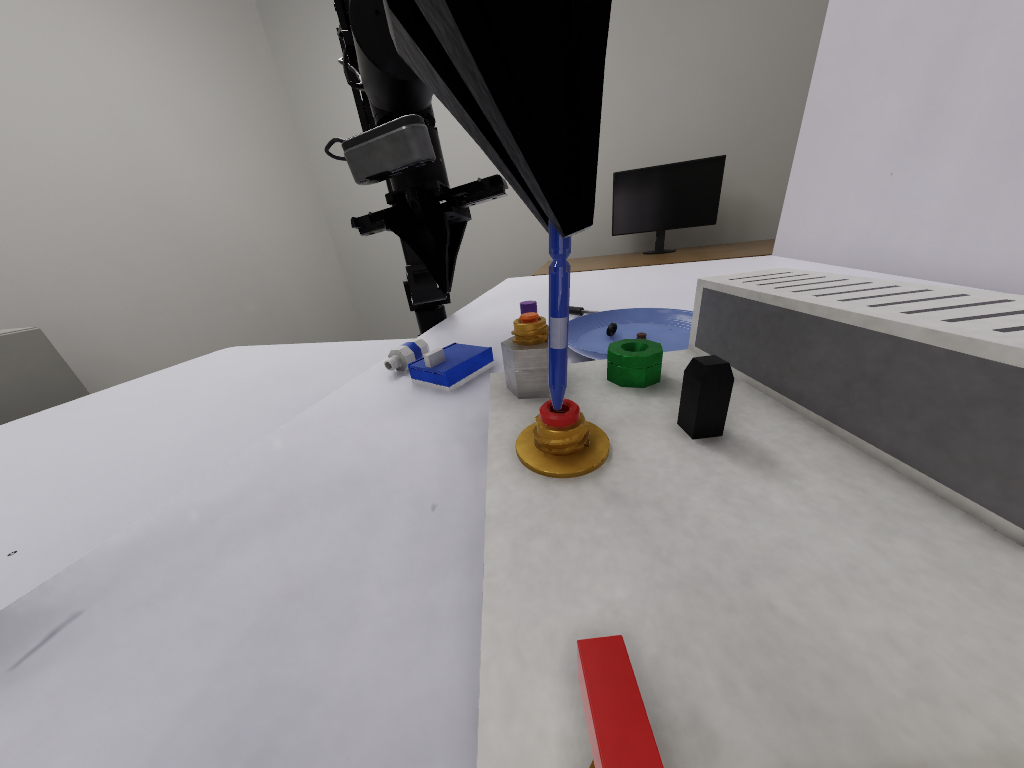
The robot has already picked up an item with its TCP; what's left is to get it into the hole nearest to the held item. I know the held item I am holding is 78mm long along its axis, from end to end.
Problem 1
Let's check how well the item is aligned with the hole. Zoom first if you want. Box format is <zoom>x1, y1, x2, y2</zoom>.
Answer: <zoom>500, 350, 600, 450</zoom>
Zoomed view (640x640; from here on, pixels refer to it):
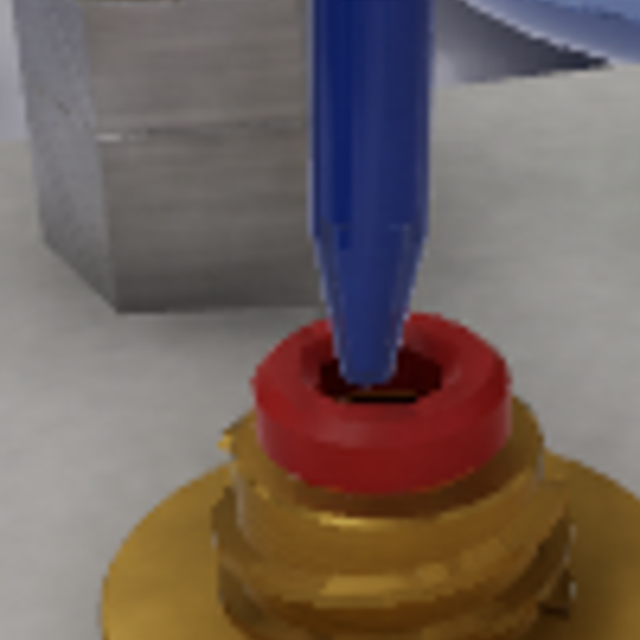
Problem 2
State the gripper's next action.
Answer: Tilt the item's top 3.7° left, pivoting on its leading end. Move the item 0.9 mm right and 5.3 mm farther from the camera. Then push it straight in.
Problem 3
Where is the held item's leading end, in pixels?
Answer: [366, 375]
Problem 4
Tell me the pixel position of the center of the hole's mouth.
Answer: [378, 363]
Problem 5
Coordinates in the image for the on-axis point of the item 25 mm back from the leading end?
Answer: [372, 22]
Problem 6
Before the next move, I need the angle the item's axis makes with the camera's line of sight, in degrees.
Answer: 61.3°
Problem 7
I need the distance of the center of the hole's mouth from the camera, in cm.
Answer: 14.4 cm
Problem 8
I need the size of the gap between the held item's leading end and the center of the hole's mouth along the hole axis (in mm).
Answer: 2.2 mm
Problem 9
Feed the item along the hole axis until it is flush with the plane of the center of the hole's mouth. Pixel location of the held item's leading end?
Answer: [367, 403]
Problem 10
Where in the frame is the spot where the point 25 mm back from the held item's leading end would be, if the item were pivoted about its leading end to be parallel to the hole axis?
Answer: [346, 27]
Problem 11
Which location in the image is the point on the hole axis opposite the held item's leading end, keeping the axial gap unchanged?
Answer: [377, 335]
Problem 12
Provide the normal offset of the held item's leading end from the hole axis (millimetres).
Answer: 5.4 mm
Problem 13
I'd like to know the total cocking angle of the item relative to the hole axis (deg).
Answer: 4.0°
